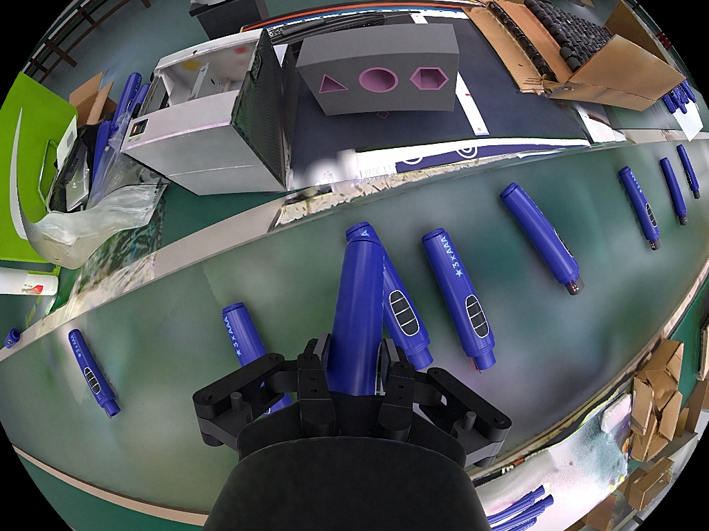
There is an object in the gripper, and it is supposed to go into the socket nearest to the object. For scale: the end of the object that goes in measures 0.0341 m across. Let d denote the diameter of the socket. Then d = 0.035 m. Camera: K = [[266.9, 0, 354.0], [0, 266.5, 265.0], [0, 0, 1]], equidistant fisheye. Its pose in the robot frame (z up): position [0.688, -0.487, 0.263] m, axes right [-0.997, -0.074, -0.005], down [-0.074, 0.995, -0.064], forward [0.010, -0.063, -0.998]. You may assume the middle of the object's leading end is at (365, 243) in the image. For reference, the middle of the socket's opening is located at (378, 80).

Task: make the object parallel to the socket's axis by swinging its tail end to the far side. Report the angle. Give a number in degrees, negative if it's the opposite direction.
+23

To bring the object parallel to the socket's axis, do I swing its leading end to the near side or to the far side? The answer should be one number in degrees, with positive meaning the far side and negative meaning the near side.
-23

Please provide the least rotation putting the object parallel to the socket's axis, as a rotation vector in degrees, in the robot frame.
[-23, 0, 1]

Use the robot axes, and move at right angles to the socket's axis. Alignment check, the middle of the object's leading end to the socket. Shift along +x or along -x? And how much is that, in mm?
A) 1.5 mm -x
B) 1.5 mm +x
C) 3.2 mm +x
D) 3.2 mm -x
D

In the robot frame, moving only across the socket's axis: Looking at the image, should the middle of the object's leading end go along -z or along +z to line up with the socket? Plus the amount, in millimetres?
0.3 mm +z
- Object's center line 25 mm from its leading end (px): (362, 271)
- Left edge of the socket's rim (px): (361, 79)
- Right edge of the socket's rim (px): (395, 81)
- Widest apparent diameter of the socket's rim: 33 px
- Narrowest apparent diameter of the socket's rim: 21 px
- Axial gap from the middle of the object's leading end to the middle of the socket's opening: 176.7 mm
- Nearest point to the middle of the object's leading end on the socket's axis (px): (369, 244)
